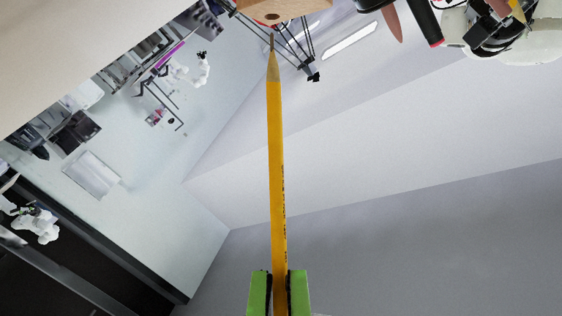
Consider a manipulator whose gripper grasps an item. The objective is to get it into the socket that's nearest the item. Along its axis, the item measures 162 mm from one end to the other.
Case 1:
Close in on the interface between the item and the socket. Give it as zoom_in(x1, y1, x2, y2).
zoom_in(220, 0, 320, 100)
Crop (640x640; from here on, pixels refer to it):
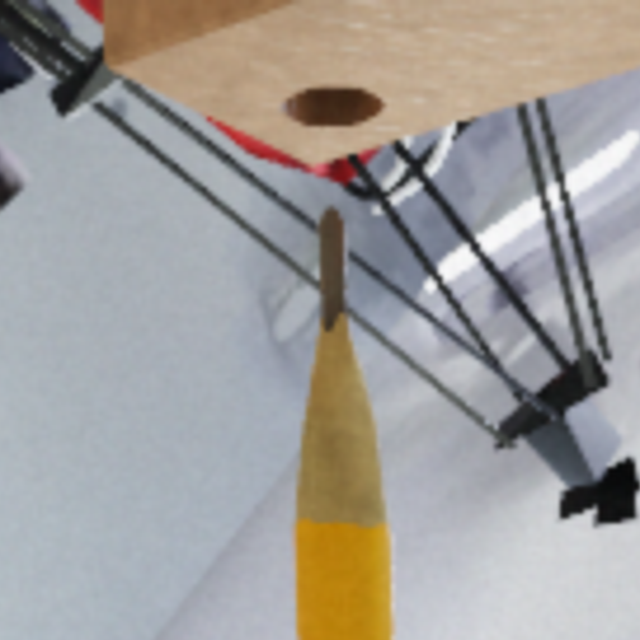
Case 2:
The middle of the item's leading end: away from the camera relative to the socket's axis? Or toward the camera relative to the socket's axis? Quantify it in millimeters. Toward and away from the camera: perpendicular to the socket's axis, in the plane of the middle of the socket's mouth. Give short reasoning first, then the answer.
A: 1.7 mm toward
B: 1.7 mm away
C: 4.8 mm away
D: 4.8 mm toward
Leading end at (331, 208), socket at (332, 107)
Gap along the axis ≈ 8.5 mm
Pushed straight in, it lands at (327, 98)
Its miss has a component of 8.6 px toward the camera
Scale that way ≈ 5.16 px/mm
Offset = 8.6 / 5.16 = 1.7 mm
=> A
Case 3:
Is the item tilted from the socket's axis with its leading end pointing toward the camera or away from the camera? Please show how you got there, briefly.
If it were straight, the item would be seen about 71° from end-on
It's seen about 65° from end-on
Its back end leans 71 - 65 = 6° toward the camera, so its leading end points away from the camera
=> Away
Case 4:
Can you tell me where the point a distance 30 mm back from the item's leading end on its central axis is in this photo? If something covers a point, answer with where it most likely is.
(344, 583)
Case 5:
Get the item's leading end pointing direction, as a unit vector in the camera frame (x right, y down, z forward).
[-0.03, -1.00, 0.08]
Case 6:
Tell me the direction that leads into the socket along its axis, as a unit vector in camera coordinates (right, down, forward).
[-0.03, -1.00, -0.02]
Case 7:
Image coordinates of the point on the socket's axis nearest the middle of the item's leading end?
(336, 216)
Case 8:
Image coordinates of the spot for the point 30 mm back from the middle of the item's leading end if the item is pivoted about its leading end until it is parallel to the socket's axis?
(344, 593)
